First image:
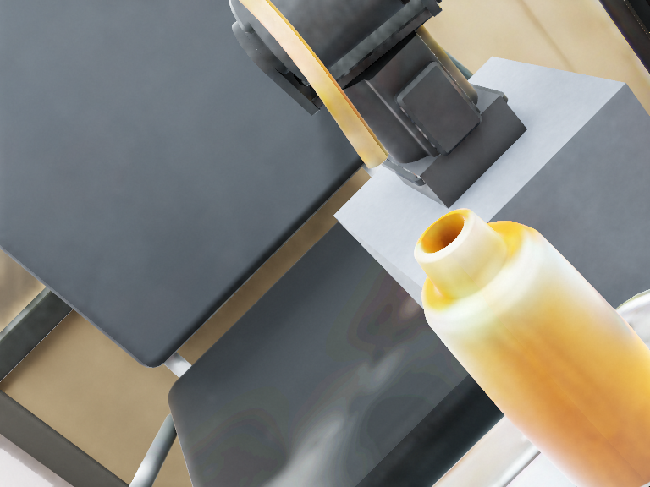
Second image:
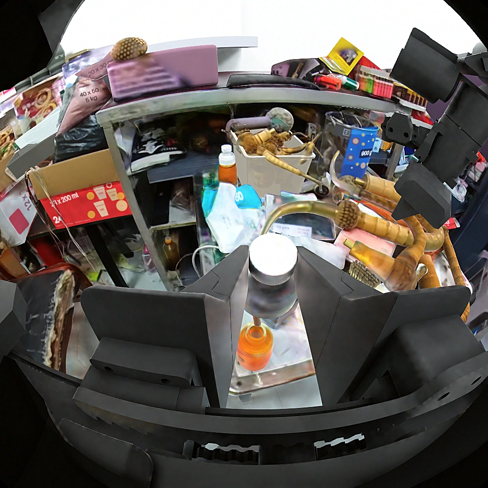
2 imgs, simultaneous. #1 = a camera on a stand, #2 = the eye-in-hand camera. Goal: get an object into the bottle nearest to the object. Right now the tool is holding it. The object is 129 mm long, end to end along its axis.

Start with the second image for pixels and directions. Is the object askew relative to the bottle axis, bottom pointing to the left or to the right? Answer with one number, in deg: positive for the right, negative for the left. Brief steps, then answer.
Bottom at (257, 323)
50 mm back along its center line: (260, 307)
If it were straight, that would be at (260, 297)
The difference has a component of 1.2 px to the right
At about 1.33 px/mm, that's 1.2 / 1.33 = 0.9 mm
Its upper end leans asin(0.9 / 50) = 1° that way, so its bottom points to the left
Final answer: -1

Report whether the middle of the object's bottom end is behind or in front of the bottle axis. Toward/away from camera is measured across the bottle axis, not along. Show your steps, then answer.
The second image: bottom at (257, 323), bottle at (256, 331)
The first image: bottom at (380, 162), bottle at (442, 233)
Let g be the gap along the axis, d the offset away from the second image's camera, and s the offset to the right in the second image
s ≈ 0.1 mm
In the second image it looks 7.6 mm out along the axis: 0.37 g + 0.93 d = 7.6
In the first image it looks 25.2 mm out along the axis: 0.88 g - 0.46 d + 0.12 s = 25.2
Solving: g = 27.2 mm, d = -2.7 mm
Final answer: In front

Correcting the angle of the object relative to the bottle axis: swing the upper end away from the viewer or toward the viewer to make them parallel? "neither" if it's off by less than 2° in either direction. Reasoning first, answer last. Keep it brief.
If it were straight, the object would be seen about 23° from end-on
It's seen about 15° from end-on
Its upper end leans 23 - 15 = 8° toward the viewer, so its bottom points away from the viewer
Final answer: Away
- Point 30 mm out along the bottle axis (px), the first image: (375, 159)
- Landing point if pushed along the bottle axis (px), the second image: (256, 333)
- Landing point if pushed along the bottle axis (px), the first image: (440, 229)
